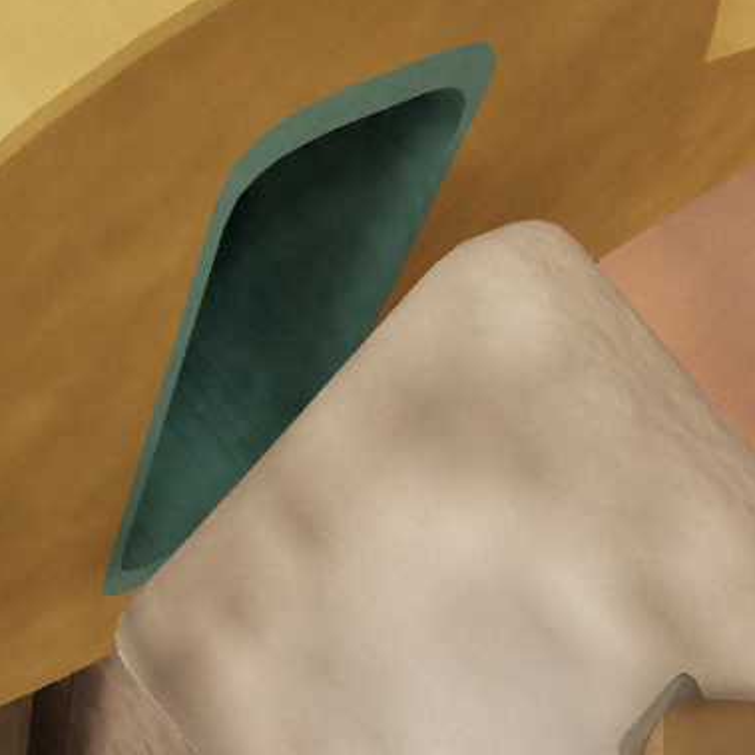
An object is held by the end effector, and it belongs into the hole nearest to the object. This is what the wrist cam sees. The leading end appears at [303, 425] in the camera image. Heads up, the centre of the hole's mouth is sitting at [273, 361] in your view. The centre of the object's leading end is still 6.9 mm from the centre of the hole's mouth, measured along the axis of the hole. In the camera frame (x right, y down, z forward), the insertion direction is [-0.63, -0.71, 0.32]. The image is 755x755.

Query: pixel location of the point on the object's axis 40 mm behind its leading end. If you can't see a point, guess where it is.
[548, 729]
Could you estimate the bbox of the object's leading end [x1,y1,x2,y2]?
[117, 209, 515, 605]
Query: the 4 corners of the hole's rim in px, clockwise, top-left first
[245, 164], [487, 68], [291, 485], [106, 590]
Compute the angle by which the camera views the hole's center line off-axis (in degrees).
70°
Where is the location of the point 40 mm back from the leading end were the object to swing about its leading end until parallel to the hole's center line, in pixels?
[547, 730]
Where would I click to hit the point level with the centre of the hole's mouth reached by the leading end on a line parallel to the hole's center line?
[264, 377]
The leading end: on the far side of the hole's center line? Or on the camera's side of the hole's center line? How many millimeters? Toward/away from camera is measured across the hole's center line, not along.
far side, 2 mm
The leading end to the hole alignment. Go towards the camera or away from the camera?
towards
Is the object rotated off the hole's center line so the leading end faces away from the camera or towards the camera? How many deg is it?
towards, 7°
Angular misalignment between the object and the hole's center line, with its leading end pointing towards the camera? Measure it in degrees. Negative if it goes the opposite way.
7
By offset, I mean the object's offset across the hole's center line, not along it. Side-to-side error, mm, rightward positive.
-2 mm
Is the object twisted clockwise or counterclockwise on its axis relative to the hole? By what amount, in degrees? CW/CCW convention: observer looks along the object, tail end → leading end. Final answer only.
clockwise, 19°
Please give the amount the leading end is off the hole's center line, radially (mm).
3 mm
